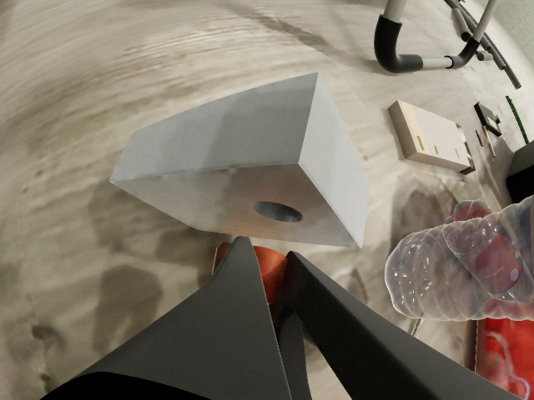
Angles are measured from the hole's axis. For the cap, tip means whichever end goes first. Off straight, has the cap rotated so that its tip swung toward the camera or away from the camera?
Away from the camera

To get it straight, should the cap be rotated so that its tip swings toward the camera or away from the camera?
Toward the camera

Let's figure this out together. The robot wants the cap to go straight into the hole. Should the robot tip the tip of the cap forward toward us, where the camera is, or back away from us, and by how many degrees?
Forward toward us, 4 degrees.

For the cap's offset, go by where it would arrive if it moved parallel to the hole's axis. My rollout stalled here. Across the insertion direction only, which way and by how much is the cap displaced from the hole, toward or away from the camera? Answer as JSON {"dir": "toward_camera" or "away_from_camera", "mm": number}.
{"dir": "away_from_camera", "mm": 2.6}
